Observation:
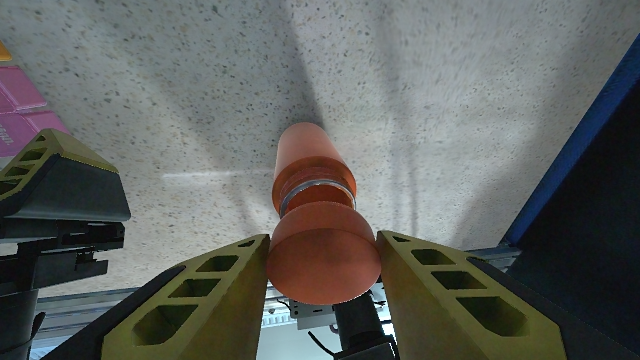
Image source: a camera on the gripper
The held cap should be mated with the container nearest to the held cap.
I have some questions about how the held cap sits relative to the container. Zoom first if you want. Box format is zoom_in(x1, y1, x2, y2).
zoom_in(260, 140, 400, 280)
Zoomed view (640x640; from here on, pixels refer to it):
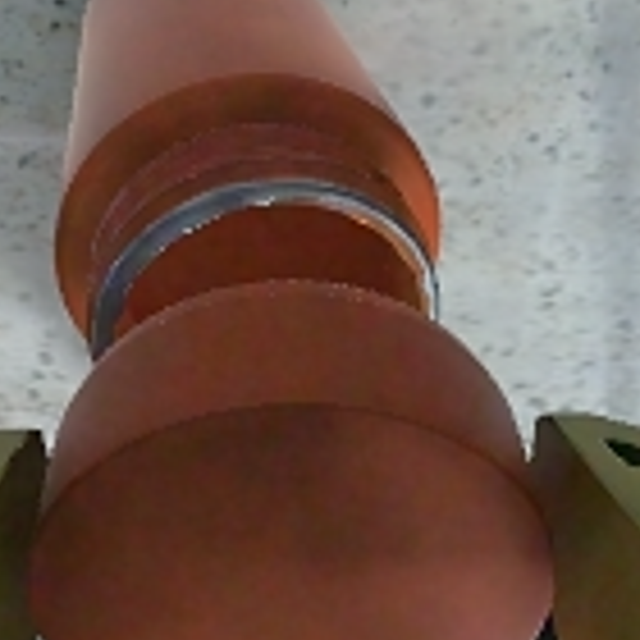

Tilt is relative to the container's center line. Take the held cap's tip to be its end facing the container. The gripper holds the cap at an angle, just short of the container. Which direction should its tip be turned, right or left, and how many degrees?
Left, 7 degrees

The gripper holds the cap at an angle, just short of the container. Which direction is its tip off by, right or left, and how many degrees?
Right, 7 degrees

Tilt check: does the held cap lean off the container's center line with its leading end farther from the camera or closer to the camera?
farther

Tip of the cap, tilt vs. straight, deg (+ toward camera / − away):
-2°

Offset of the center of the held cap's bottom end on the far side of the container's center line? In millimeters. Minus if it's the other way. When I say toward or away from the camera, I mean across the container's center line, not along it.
10

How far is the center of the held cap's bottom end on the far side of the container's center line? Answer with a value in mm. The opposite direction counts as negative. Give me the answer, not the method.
10

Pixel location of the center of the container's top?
(272, 338)

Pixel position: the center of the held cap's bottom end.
(286, 461)

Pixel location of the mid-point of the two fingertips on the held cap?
(287, 461)

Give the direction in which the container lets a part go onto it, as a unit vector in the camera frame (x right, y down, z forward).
[-0.14, -0.48, 0.86]

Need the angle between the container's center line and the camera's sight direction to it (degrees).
40°

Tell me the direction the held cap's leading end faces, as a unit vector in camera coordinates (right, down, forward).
[-0.02, -0.47, 0.88]

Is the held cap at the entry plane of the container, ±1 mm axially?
no

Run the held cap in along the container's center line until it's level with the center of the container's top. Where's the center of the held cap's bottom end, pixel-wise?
(274, 404)

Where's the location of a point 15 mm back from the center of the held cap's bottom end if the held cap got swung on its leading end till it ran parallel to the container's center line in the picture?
(310, 576)
